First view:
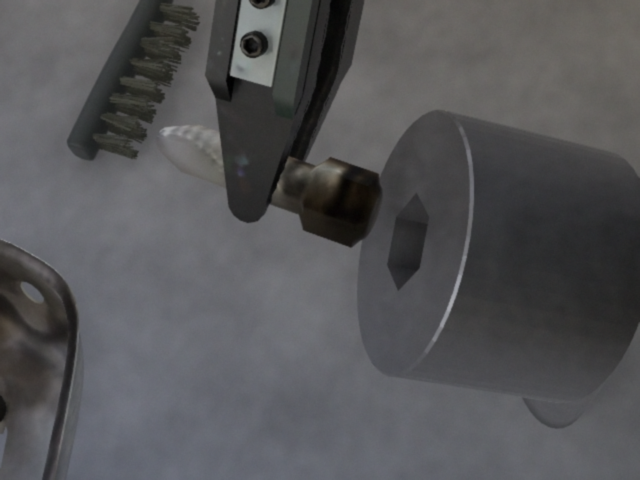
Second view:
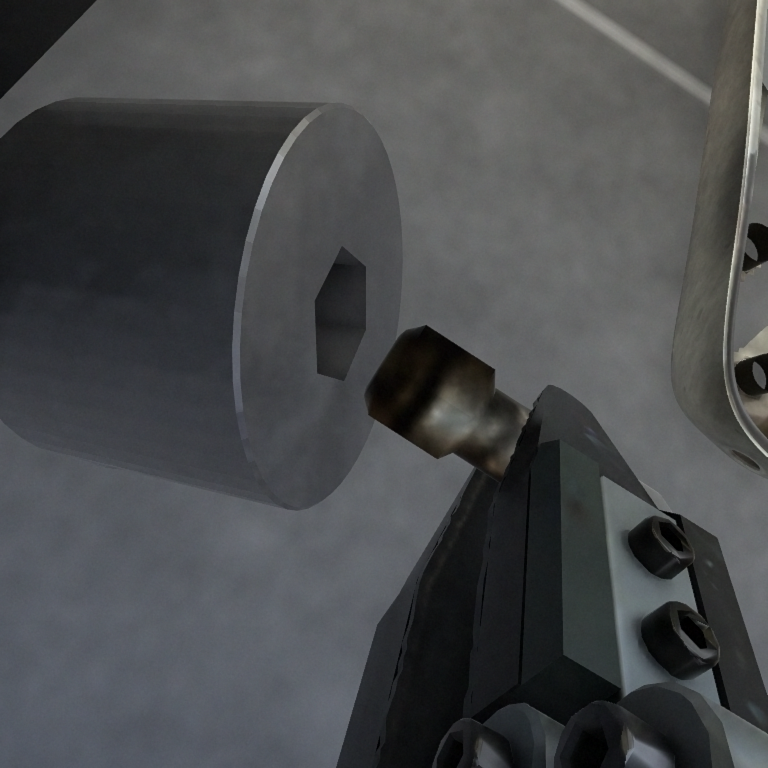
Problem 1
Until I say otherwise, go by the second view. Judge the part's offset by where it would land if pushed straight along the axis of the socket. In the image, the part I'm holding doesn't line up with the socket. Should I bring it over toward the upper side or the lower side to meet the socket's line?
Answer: upper
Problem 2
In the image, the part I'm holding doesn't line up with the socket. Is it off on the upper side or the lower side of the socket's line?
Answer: lower
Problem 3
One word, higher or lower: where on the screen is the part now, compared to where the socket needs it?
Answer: lower
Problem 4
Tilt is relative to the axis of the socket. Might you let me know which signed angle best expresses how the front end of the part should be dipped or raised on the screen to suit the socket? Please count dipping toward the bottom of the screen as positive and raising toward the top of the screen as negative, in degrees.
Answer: +25°
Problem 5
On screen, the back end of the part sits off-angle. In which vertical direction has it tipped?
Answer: Down
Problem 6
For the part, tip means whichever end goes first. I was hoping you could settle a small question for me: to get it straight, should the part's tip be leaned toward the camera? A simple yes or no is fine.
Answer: No
